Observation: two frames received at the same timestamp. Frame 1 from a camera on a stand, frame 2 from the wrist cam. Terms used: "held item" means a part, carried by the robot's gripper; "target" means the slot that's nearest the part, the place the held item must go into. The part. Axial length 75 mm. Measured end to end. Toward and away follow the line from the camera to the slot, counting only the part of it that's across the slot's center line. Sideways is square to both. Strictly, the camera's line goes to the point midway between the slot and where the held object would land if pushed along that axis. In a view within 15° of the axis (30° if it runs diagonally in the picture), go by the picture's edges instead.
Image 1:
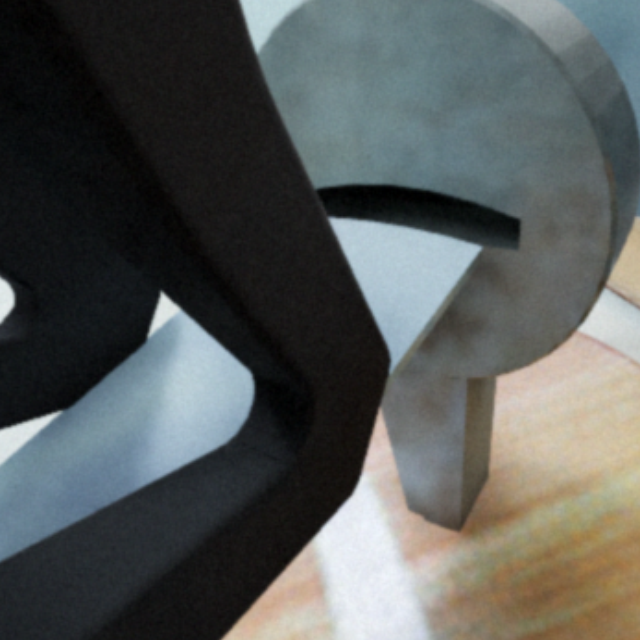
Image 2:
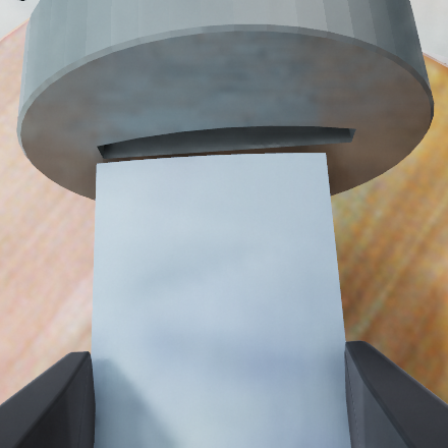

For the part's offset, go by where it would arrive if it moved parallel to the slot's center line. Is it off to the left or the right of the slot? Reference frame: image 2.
left

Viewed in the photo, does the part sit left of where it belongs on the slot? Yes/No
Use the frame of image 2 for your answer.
Yes

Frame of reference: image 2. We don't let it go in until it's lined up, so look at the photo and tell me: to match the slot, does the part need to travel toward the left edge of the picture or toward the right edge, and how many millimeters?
Toward the right edge, 2.5 mm

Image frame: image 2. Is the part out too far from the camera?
Yes

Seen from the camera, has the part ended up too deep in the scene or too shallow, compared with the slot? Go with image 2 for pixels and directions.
Too deep

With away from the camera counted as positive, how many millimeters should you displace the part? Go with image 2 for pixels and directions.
-3.2 mm

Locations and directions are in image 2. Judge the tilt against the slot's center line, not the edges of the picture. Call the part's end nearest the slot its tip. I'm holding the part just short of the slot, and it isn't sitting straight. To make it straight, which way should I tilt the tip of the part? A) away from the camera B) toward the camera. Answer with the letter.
A

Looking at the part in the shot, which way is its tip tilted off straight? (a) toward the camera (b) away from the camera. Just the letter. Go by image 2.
a
